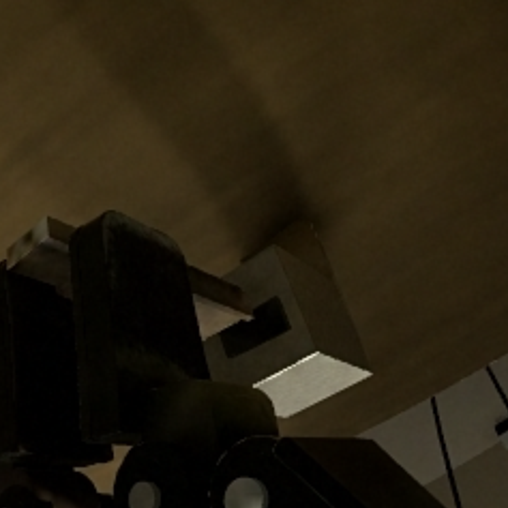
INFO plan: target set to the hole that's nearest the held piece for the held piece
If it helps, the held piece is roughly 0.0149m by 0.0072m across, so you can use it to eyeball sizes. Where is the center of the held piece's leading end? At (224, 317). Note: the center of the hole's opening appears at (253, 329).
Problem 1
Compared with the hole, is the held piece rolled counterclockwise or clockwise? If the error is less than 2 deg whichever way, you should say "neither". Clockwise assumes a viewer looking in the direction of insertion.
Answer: Clockwise

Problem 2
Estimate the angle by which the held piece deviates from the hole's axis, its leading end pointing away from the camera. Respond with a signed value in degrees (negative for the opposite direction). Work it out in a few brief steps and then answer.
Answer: If it were straight, the held piece would be seen about 34° from end-on
It's seen about 40° from end-on
Its tail end leans 40 - 34 = 6° away from the camera, so its leading end points towards the camera
So: -6
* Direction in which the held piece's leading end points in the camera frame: [0.75, 0.27, 0.60]
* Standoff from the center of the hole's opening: 13.4 mm
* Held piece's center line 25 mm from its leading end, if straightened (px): (156, 291)
